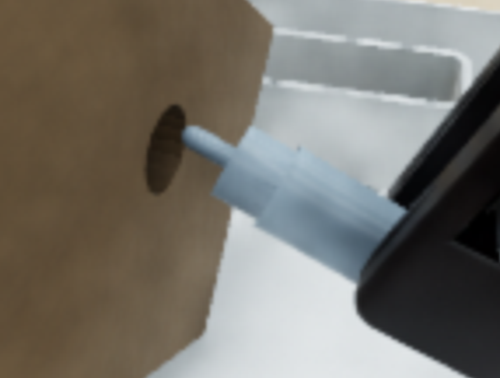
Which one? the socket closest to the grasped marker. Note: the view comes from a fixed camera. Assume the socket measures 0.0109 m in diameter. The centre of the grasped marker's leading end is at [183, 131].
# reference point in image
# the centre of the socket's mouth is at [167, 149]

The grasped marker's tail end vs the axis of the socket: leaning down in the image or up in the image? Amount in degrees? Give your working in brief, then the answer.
Leading end at [183, 131]
20 mm back along its center line: [326, 215]
If it were straight, that would be at [345, 169]
The difference has a component of 50.2 px down in the image
At about 8.4 px/mm, that's 50.2 / 8.4 = 6.0 mm
Its tail end leans asin(6.0 / 20) = 17° that way, so its leading end points up in the image
Answer: 17 degrees down
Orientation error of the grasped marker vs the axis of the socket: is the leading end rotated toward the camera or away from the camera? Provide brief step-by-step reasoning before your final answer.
If it were straight, the grasped marker would be seen about 69° from end-on
It's seen about 83° from end-on
Its tail end leans 83 - 69 = 14° away from the camera, so its leading end points toward the camera
Answer: Toward
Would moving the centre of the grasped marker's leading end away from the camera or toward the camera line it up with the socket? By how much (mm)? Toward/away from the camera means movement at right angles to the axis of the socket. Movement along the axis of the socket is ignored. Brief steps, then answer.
Leading end at [183, 131], socket at [167, 149]
Gap along the axis ≈ 1.1 mm
Pushed straight in, it lands at [174, 129]
Its miss has a component of 2.2 px away from the camera
Scale that way ≈ 3.19 px/mm
Offset = 2.2 / 3.19 = 0.7 mm
Answer: 0.7 mm toward
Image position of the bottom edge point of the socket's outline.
[155, 195]
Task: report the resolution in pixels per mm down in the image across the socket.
8.4
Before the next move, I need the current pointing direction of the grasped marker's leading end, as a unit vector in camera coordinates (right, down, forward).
[-0.85, -0.51, -0.11]
